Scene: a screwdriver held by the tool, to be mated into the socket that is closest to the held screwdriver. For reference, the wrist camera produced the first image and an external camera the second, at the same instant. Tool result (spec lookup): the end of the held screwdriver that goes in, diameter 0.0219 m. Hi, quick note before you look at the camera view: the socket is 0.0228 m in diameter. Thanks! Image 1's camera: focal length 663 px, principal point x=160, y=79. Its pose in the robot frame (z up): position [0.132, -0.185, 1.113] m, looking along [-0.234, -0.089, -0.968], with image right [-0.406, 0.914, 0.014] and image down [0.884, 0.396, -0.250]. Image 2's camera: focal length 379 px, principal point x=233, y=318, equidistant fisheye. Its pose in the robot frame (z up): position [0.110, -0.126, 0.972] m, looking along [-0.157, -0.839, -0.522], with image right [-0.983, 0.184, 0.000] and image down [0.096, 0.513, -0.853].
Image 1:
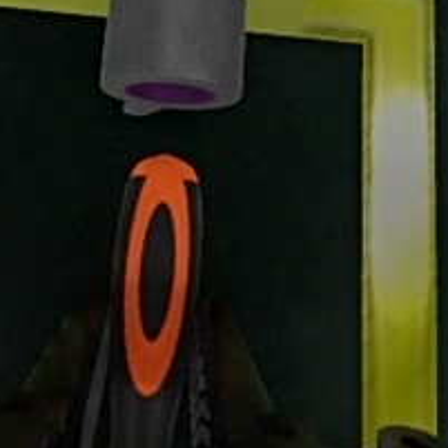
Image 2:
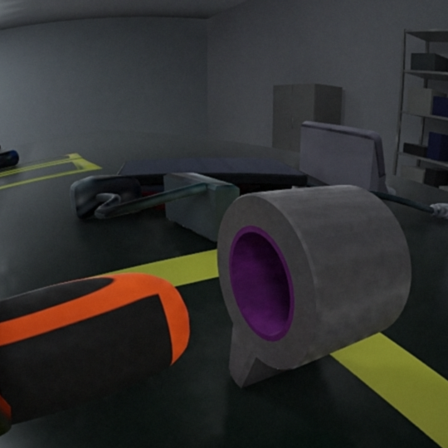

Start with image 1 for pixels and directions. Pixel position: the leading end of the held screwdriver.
x=166, y=154
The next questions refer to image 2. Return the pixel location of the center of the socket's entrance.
x=257, y=284
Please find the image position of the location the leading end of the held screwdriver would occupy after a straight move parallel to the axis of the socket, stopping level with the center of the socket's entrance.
x=258, y=292
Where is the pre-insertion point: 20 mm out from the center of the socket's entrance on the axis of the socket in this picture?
x=170, y=307
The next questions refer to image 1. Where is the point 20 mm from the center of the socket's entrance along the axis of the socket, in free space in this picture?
x=164, y=165
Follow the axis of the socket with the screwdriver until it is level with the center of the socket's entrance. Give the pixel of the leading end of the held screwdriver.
x=171, y=95
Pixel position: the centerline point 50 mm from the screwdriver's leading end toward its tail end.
x=149, y=350
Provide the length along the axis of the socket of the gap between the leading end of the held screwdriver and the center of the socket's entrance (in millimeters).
16.7 mm
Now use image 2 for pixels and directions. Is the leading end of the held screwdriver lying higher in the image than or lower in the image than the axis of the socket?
lower
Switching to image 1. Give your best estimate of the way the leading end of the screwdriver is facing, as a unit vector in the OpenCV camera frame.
[0.09, -0.96, 0.25]
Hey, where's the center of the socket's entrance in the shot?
x=170, y=93
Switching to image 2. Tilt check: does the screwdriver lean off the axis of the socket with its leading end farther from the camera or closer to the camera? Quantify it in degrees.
closer, 0.4°
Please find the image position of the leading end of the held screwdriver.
x=187, y=311
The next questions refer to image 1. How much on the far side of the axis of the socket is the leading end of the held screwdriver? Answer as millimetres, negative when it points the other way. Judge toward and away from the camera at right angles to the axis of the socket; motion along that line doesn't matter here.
1.7
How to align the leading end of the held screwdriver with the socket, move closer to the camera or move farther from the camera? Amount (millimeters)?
closer, 1.7 mm
